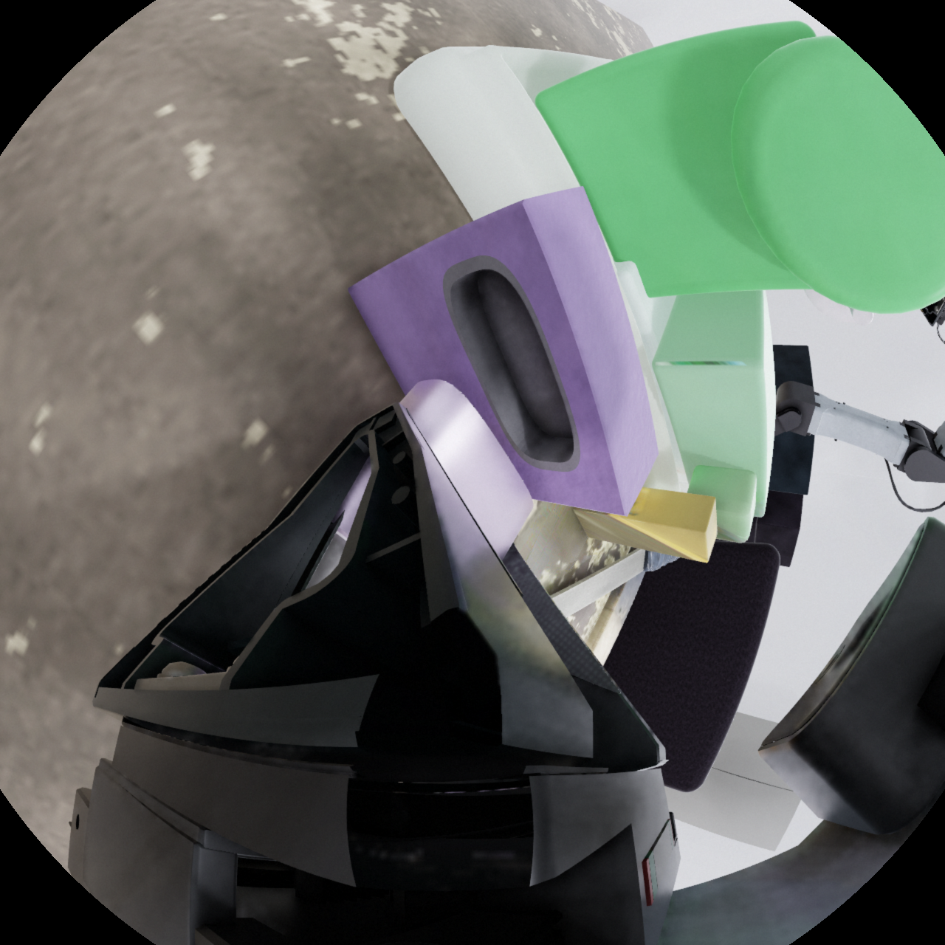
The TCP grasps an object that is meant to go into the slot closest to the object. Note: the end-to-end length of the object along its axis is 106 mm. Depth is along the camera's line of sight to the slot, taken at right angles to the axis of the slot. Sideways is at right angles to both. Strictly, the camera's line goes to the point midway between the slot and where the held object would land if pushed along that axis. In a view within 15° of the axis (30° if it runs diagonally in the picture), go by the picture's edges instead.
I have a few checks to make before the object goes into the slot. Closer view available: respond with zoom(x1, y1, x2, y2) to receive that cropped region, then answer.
zoom(370, 170, 830, 630)
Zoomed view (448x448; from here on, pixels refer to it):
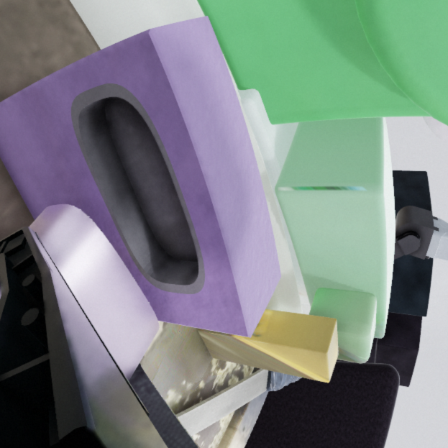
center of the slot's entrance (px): (141, 200)
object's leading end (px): (108, 271)
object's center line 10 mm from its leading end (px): (91, 296)
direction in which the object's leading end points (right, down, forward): [0.52, -0.75, 0.42]
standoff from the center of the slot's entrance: 8.9 mm
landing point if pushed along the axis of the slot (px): (125, 253)

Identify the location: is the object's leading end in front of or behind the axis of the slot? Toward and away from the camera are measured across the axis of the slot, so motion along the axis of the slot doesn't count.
behind

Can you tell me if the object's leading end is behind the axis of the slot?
yes

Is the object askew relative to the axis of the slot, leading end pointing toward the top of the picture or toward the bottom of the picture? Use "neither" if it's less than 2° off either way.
up

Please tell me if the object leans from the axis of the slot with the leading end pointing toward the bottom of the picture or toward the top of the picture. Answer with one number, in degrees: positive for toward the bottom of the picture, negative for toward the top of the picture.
-8

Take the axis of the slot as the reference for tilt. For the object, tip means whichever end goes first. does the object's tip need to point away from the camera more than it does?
yes

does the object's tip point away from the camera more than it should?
no
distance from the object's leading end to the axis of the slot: 22.9 mm
